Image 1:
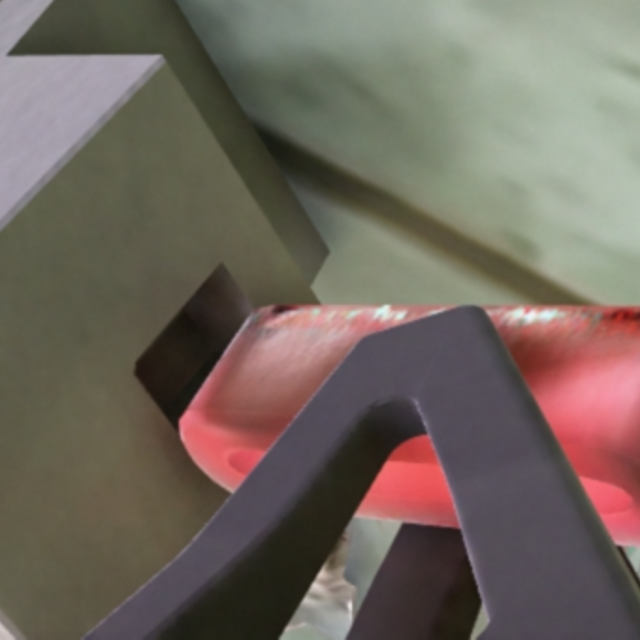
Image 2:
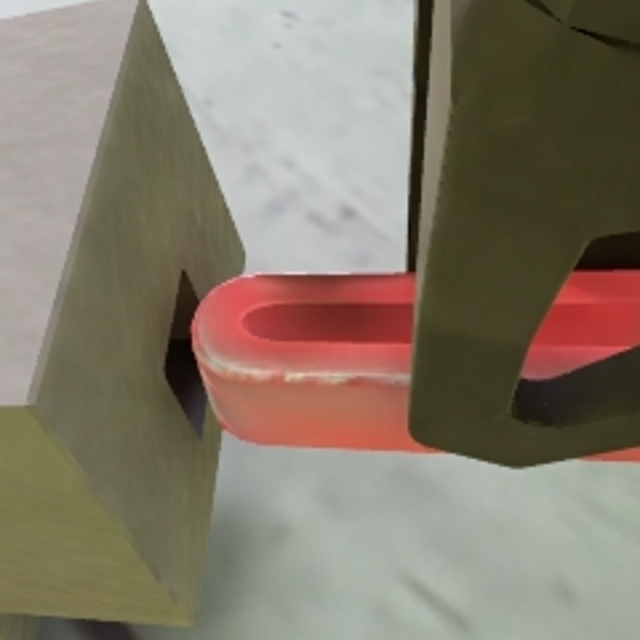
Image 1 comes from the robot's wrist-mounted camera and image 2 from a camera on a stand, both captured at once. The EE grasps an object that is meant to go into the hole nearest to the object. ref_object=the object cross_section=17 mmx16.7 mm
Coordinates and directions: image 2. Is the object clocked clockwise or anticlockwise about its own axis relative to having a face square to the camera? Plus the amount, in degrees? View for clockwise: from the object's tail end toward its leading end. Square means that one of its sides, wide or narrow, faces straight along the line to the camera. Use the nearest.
33° clockwise

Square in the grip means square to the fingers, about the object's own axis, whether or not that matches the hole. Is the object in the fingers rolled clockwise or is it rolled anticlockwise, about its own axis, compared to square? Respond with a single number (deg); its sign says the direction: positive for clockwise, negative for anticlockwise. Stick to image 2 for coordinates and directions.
-1

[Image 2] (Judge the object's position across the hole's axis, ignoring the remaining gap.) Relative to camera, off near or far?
Near

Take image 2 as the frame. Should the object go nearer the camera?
No

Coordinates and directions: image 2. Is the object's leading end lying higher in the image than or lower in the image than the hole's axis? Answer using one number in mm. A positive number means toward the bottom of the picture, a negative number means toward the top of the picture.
0

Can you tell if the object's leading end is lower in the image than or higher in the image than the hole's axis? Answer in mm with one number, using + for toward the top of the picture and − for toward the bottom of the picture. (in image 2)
0

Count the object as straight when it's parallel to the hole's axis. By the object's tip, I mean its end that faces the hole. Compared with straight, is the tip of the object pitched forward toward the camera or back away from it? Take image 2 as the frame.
The tip is pitched forward toward the camera.

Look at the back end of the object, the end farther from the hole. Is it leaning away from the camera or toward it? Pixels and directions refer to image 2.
Away

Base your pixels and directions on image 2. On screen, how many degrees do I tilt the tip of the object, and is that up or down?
3°, down

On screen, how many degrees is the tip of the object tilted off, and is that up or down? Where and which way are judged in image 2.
3°, up
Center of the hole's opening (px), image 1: (214,366)
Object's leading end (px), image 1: (224,406)
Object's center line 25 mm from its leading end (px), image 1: (388,415)
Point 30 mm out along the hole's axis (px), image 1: (397,401)
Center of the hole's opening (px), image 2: (191,354)
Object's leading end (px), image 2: (201,356)
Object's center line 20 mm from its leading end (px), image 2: (353,359)
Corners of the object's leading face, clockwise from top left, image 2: (194,291), (214,359), (207,419), (185,353)
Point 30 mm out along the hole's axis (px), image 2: (414,345)
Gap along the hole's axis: 3 mm
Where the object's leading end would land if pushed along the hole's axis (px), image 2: (182,357)
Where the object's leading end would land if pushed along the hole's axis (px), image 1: (209,402)

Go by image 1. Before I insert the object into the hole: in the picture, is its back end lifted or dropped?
Lifted

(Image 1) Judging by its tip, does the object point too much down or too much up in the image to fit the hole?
down
